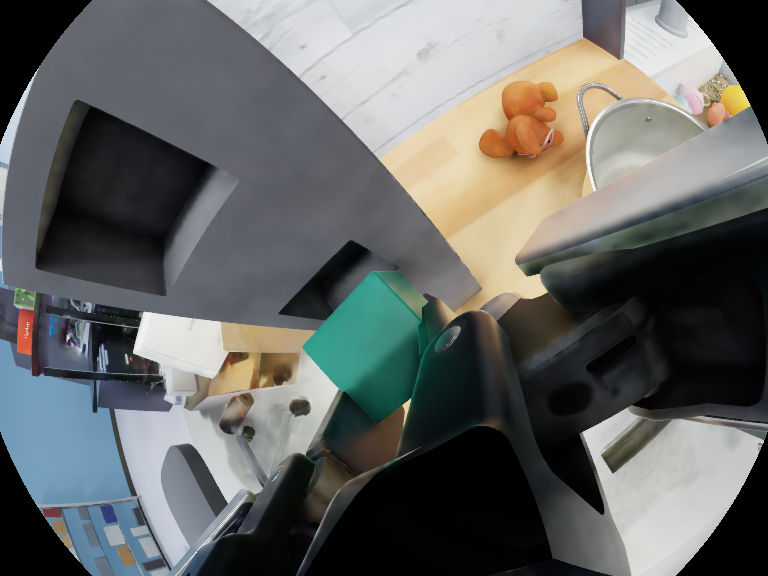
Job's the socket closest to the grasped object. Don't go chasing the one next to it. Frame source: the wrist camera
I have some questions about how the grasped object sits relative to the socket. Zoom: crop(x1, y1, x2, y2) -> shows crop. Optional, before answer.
crop(230, 210, 470, 450)
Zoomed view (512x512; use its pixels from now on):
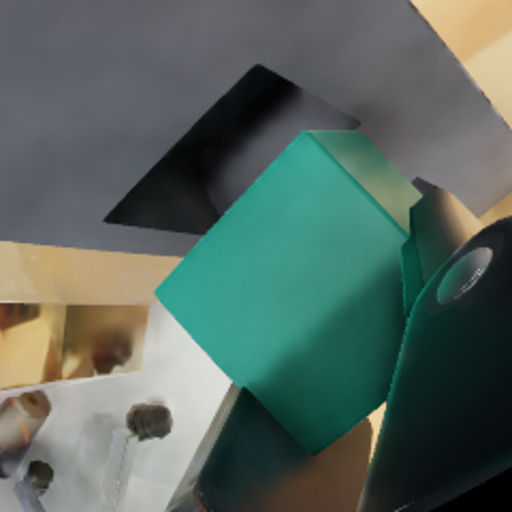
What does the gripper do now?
Swing the grasped object's back end 11.4° left and 14.9° towards the camera, pivoting on its leading end. Then slide it straight in.
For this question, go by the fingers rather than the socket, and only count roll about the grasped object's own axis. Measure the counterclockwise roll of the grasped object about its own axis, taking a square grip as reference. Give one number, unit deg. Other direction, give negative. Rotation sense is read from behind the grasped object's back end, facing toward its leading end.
-1.4
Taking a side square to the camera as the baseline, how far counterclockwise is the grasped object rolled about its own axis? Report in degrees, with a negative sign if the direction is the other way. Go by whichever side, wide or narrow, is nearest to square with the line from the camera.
19.7
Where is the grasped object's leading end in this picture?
(264, 202)
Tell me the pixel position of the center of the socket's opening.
(241, 168)
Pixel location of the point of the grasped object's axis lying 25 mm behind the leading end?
(387, 332)
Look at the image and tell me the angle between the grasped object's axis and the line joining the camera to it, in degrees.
80.4°
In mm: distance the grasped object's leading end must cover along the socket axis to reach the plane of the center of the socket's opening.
6.6 mm
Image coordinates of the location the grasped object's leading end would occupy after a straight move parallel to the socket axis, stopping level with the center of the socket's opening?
(242, 166)
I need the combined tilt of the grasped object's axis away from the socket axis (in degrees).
18.7°
